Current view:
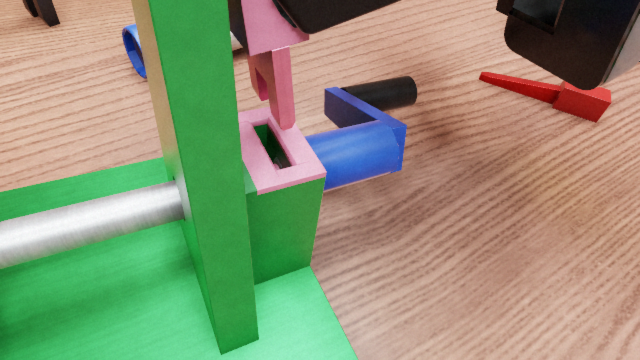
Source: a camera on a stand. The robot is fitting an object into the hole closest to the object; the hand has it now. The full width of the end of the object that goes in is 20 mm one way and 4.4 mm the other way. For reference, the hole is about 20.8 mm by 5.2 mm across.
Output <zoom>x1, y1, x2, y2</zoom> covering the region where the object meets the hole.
<zoom>110, 0, 370, 260</zoom>
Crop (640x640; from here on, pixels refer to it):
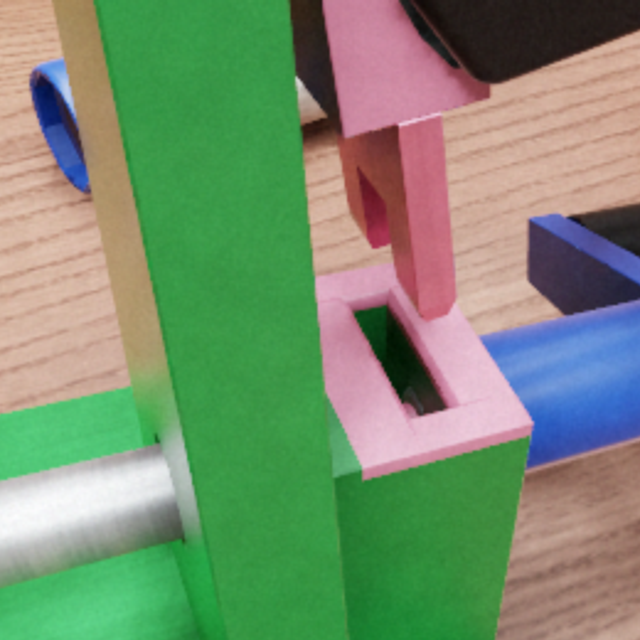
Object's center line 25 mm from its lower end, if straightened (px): (411, 50)
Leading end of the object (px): (403, 271)
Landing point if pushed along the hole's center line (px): (400, 347)
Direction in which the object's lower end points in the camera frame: [0.02, 0.68, 0.73]
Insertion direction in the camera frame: [-0.11, 0.68, 0.72]
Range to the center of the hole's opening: 12.0 cm
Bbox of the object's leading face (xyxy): [355, 221, 456, 328]
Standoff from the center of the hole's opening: 11 mm

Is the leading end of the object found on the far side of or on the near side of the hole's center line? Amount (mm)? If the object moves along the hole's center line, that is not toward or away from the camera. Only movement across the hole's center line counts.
0 mm

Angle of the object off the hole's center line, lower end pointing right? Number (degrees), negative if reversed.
+8

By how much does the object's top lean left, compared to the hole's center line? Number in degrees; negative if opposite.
+8
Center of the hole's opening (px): (397, 349)
